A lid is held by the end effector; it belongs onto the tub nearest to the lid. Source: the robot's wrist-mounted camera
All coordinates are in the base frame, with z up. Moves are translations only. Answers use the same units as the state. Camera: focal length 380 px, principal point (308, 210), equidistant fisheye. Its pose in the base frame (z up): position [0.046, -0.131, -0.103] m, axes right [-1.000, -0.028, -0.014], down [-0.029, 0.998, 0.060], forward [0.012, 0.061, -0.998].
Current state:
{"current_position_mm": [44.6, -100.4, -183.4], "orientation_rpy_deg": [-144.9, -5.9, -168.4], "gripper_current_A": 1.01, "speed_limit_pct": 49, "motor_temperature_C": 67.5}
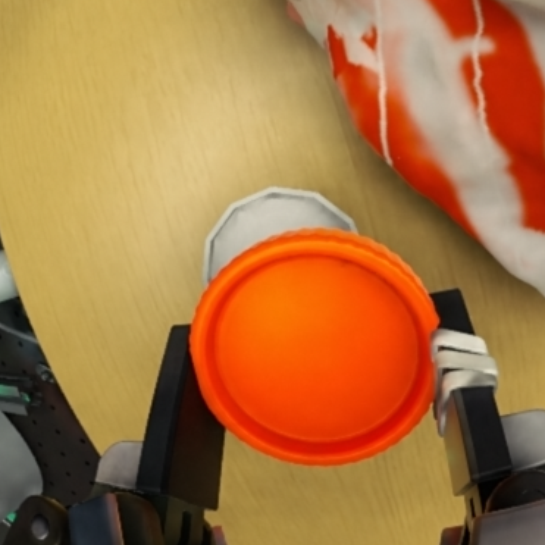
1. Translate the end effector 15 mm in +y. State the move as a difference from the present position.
[0.0, 15.0, 0.0]
